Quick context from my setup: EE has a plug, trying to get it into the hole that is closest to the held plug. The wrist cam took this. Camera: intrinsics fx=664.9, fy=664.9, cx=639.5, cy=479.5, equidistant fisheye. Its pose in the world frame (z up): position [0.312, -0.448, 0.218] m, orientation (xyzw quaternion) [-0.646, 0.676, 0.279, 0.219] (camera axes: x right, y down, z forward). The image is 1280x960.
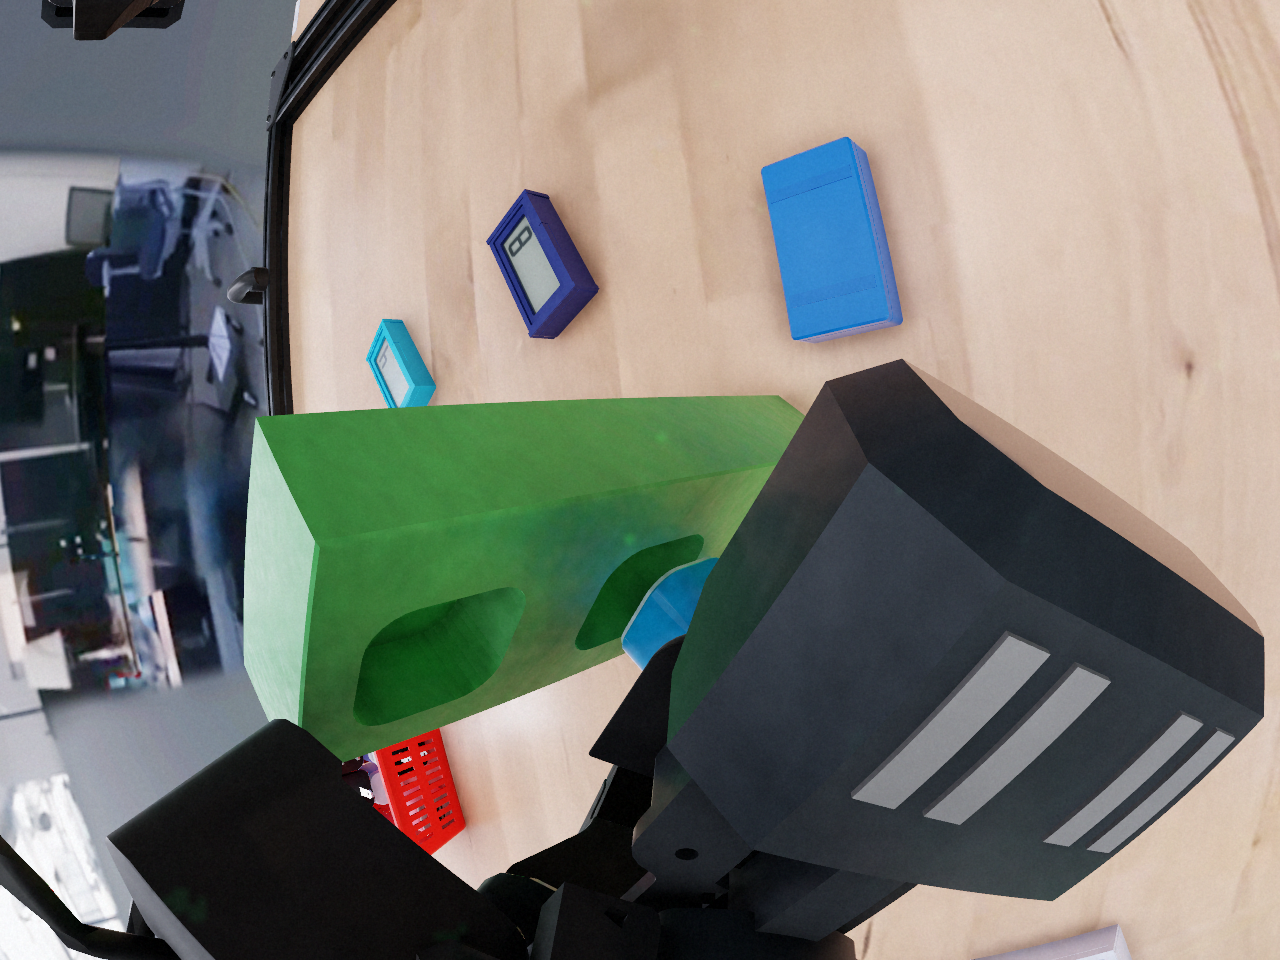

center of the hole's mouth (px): (641, 593)
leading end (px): (666, 597)
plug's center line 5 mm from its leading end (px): (678, 610)
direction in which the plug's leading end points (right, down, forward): [-0.66, -0.60, 0.46]
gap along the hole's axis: 1 mm
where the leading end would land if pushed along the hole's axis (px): (662, 594)
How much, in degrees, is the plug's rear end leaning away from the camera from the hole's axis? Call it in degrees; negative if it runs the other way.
1
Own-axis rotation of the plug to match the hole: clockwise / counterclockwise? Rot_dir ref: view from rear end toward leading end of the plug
counterclockwise
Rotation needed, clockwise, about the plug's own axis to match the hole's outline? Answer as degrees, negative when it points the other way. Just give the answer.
-2
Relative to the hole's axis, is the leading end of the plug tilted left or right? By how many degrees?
left, 1°
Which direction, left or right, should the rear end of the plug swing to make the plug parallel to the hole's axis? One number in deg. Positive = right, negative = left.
-1
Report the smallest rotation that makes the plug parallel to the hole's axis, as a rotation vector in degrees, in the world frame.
[-1, 1, 0]
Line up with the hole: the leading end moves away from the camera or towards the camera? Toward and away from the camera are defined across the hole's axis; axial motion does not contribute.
towards
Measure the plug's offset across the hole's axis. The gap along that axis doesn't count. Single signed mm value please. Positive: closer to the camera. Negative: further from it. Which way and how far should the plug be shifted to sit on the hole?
12
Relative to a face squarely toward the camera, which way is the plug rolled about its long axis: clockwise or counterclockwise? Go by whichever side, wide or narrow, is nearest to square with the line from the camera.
counterclockwise
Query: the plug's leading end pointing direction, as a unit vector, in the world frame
[0.61, 0.79, 0.03]
